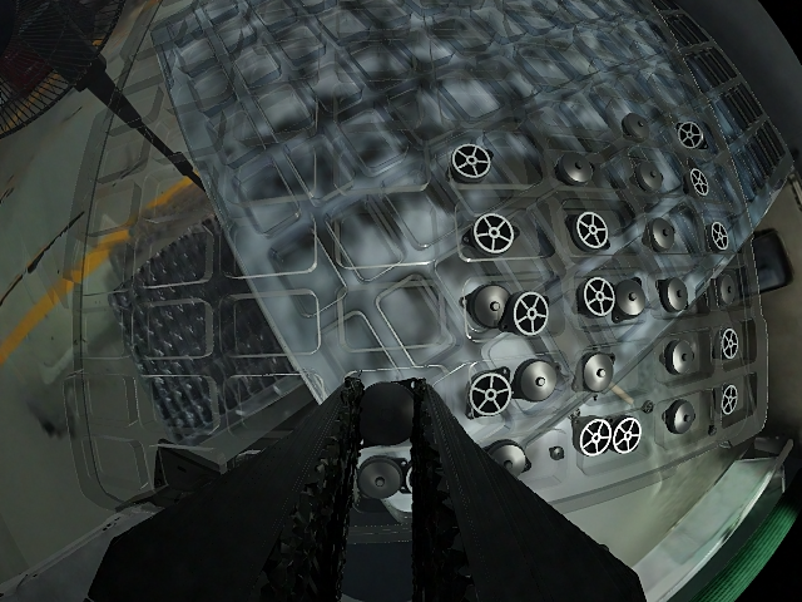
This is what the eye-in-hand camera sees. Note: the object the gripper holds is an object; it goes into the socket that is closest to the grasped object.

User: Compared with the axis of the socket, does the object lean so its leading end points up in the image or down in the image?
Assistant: down
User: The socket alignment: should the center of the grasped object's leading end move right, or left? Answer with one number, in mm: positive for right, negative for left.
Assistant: 3.8
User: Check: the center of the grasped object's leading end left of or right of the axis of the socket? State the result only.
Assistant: left
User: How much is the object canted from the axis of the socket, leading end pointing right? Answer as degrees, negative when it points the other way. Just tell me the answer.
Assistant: 0
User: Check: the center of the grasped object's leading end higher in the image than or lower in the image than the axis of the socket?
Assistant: higher
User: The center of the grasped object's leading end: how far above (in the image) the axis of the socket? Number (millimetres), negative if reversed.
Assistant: 2.0
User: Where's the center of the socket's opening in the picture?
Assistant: [398, 402]
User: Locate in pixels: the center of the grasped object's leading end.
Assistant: [387, 413]
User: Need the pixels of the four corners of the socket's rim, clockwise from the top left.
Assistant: [340, 371], [450, 363], [454, 430], [346, 438]
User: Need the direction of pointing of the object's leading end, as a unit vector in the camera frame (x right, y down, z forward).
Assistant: [-0.04, 0.26, 0.97]
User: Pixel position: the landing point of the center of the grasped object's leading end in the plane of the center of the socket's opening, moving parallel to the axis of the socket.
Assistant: [388, 396]
